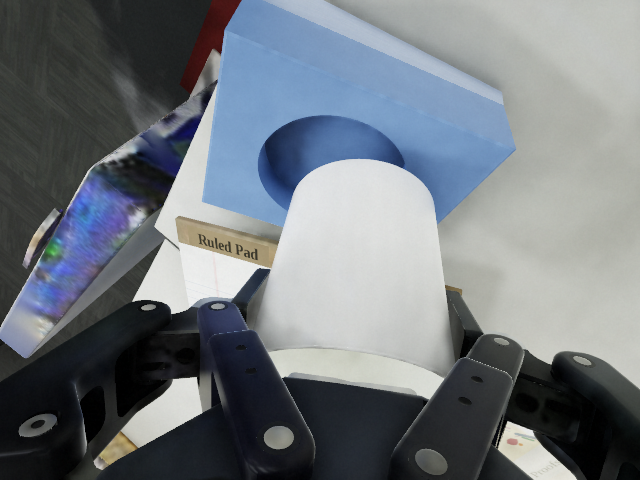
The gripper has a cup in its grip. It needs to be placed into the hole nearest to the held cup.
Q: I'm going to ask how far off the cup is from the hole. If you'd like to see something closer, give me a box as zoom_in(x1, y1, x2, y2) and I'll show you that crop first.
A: zoom_in(190, 60, 580, 450)
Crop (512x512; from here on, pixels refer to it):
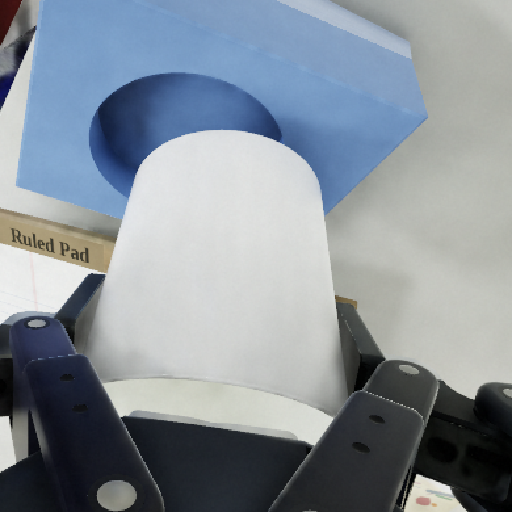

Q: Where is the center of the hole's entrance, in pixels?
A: (185, 156)

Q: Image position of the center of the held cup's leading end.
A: (224, 198)

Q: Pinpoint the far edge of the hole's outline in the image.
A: (181, 216)

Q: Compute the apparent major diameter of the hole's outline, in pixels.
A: 196

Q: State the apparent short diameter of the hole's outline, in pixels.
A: 143

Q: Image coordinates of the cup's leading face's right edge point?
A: (317, 209)

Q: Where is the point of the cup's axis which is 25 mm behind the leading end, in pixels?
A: (219, 256)

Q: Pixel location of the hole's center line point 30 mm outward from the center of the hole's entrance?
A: (175, 222)

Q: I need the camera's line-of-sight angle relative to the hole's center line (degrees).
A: 45

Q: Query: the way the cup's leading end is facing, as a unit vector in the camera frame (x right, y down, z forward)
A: [0.13, -0.80, 0.59]

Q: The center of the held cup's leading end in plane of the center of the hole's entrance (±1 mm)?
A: No

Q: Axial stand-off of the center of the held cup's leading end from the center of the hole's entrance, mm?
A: 10.5 mm

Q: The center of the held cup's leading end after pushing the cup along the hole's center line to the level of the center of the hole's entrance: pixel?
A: (226, 177)

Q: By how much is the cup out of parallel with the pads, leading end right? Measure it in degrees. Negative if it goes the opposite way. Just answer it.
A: 0

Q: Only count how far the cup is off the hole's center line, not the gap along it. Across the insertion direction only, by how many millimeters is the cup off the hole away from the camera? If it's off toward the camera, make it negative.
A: +8.7 mm

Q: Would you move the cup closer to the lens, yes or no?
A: Yes

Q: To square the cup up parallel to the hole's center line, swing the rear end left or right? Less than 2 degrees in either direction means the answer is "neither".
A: neither
